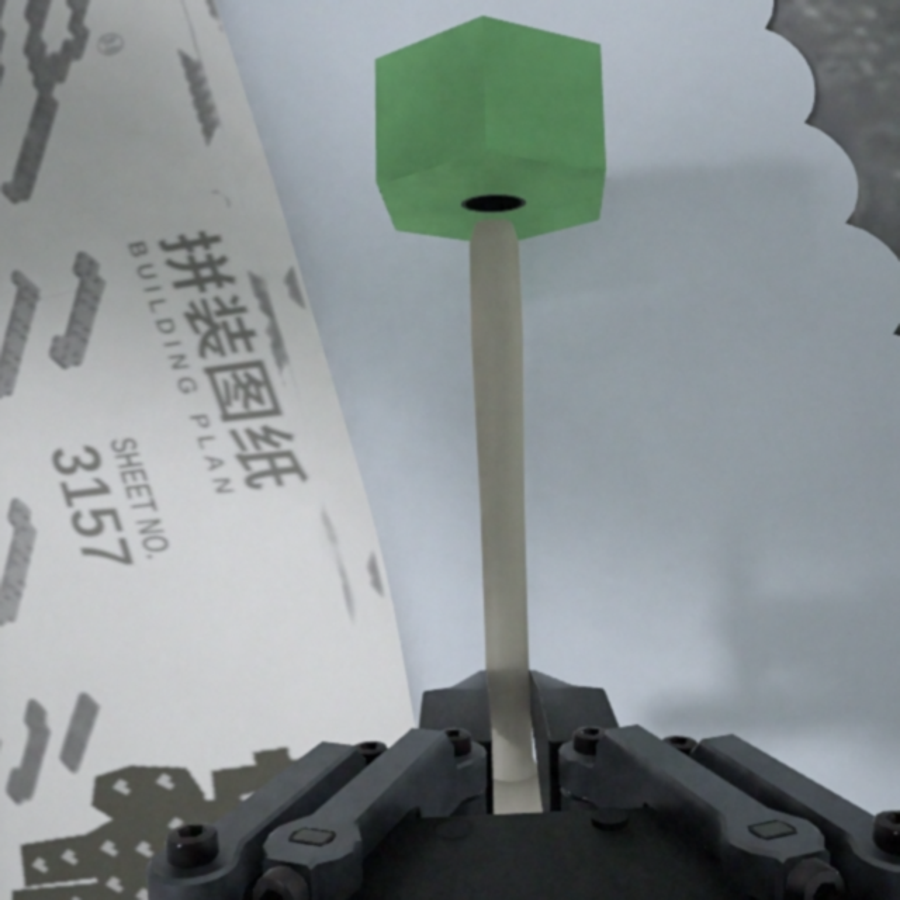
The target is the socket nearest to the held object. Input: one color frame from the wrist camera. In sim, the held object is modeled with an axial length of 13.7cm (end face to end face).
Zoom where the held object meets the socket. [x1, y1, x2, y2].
[390, 110, 670, 390]
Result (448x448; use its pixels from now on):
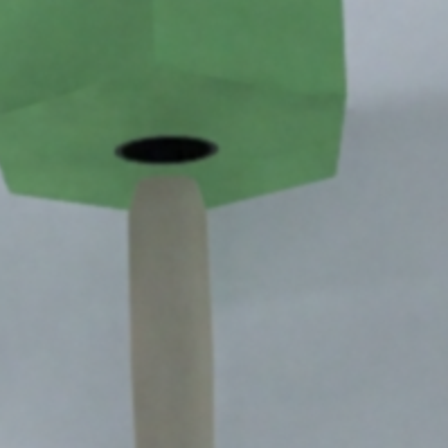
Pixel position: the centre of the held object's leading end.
[166, 175]
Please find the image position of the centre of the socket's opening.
[166, 150]
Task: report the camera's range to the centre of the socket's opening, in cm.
25.7 cm
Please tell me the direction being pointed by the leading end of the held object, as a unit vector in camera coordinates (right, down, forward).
[-0.02, -0.99, 0.16]
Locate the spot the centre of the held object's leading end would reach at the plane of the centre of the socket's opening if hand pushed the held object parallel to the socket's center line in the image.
[165, 135]
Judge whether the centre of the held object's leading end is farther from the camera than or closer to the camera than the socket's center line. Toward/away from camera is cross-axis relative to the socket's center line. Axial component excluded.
closer
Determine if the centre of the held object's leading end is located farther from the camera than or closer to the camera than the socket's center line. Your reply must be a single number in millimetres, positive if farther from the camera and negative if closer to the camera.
-5.7
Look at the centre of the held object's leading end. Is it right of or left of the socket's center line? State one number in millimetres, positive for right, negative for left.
-0.1
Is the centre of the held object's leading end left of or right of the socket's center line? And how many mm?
left, 0.1 mm
